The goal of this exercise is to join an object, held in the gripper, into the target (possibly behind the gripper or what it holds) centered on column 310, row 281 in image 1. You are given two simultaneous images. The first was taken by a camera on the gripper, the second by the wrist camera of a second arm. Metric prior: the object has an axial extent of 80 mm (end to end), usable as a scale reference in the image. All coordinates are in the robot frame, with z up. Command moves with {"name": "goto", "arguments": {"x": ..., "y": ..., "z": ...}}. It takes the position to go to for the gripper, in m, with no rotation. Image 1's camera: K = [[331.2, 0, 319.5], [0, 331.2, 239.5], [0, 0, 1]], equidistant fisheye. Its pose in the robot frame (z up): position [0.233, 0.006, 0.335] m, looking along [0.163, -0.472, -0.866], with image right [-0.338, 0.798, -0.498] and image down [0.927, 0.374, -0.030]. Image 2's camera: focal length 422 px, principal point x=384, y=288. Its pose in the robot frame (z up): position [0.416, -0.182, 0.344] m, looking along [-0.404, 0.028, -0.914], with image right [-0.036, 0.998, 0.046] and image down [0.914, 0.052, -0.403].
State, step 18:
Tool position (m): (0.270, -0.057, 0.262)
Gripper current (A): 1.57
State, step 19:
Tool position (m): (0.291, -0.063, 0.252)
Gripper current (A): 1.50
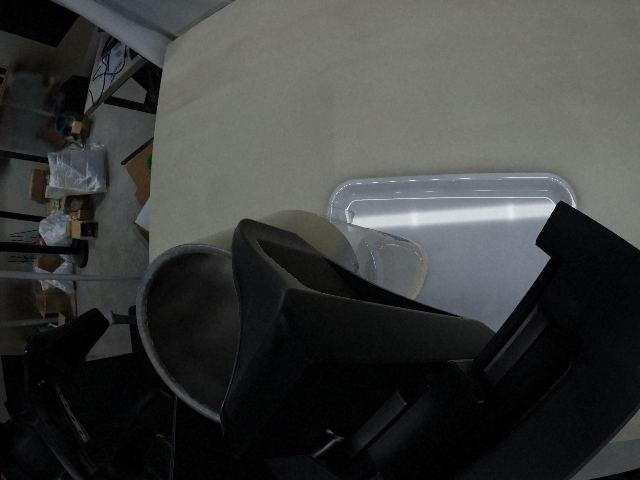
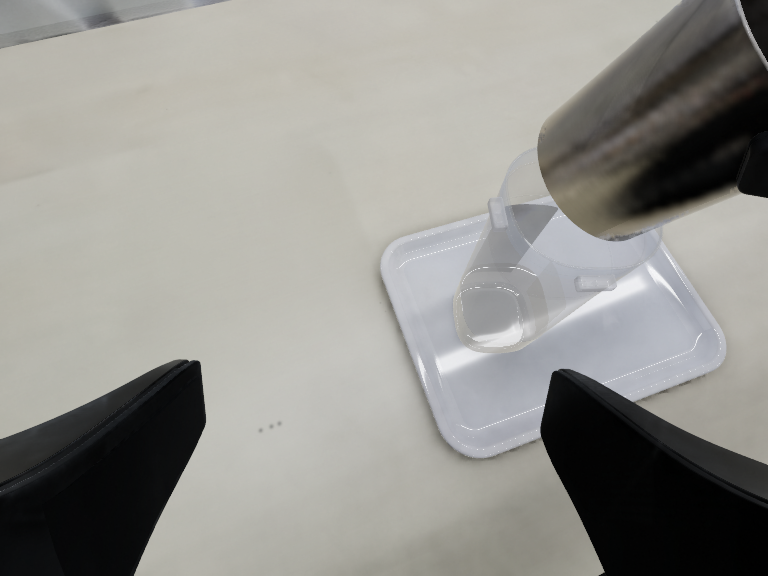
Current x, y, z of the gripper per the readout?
(0.291, -0.063, 0.252)
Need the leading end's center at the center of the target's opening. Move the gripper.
{"name": "goto", "arguments": {"x": 0.296, "y": -0.062, "z": 0.233}}
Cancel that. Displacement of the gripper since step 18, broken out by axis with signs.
(0.021, -0.006, -0.010)
